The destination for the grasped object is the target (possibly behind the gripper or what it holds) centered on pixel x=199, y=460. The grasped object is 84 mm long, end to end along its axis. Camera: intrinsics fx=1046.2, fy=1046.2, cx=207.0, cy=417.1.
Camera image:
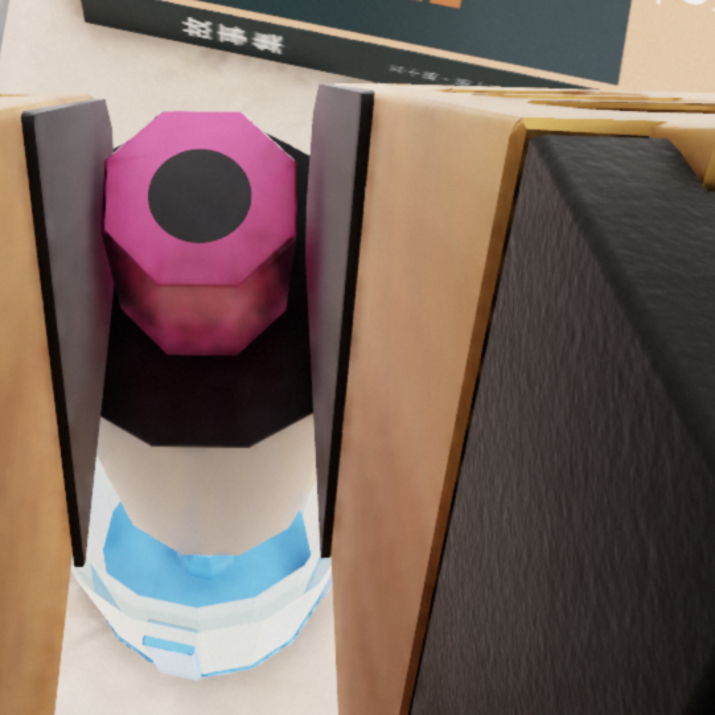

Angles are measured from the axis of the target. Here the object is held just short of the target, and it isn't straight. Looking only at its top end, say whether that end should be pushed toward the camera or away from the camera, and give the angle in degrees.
Away from the camera, 3.4°

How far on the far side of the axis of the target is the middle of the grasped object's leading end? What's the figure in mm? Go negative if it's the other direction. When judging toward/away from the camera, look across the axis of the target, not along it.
0.4

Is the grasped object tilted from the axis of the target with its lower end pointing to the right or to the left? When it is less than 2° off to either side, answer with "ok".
ok

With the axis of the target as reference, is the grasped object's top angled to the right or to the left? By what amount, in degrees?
0.2° left
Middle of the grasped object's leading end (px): (212, 451)
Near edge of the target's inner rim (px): (208, 607)
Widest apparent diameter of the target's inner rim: 289 px
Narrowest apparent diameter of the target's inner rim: 276 px
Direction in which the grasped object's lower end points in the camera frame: [0.02, 0.27, 0.96]
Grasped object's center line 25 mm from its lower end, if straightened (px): (210, 396)
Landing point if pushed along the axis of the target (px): (212, 457)
